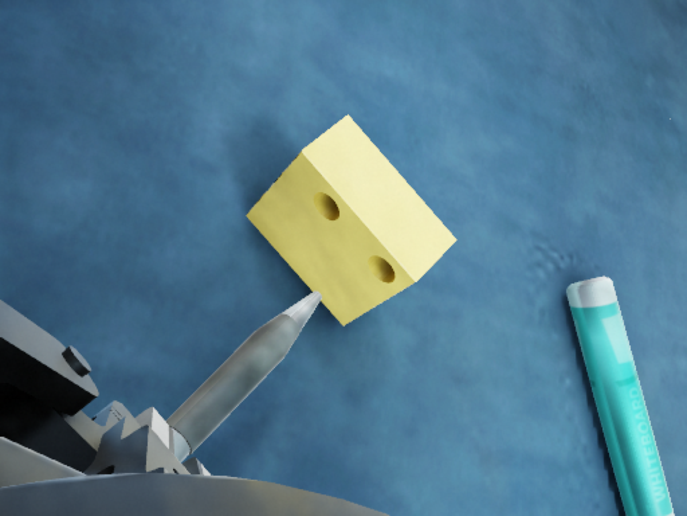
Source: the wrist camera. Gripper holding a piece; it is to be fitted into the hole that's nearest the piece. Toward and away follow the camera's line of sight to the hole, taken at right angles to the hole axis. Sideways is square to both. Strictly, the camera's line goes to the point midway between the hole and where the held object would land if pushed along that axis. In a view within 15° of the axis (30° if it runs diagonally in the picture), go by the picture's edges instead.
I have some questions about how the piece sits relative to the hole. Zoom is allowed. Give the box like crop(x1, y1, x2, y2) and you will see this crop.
crop(230, 150, 450, 370)
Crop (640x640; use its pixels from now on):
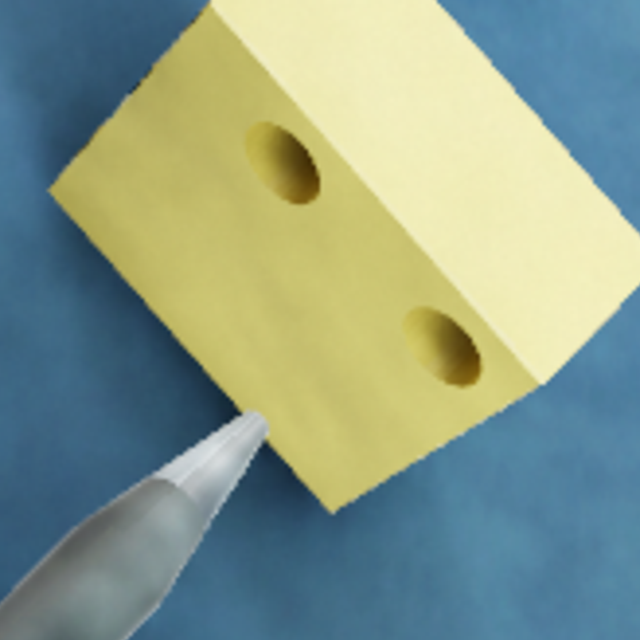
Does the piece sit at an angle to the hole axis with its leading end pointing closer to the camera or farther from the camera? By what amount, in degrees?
6° farther
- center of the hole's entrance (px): (442, 347)
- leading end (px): (256, 423)
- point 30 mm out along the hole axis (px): (245, 541)
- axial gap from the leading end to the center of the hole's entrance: 22.2 mm
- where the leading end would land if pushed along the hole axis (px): (402, 284)
